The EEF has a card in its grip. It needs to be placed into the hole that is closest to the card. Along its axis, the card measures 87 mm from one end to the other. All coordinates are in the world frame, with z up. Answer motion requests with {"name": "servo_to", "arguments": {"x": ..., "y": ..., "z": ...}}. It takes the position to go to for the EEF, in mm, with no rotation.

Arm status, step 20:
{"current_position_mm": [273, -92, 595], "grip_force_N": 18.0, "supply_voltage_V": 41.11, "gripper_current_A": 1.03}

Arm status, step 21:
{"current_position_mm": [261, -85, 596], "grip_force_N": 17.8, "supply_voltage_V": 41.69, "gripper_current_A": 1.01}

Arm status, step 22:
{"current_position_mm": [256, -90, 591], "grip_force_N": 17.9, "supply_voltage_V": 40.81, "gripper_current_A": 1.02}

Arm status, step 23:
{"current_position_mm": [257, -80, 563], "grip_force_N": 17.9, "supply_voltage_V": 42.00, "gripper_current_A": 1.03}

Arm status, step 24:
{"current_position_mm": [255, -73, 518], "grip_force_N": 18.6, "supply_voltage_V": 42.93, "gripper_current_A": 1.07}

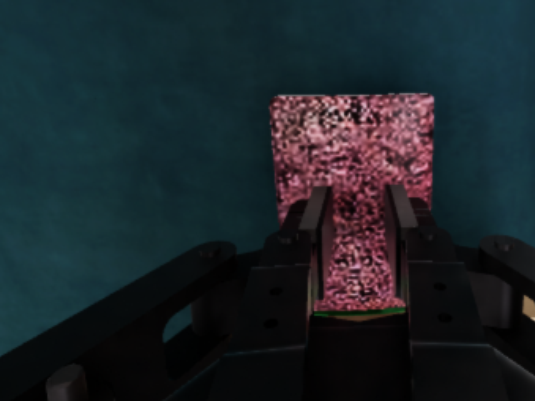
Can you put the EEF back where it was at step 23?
{"name": "servo_to", "arguments": {"x": 257, "y": -80, "z": 563}}
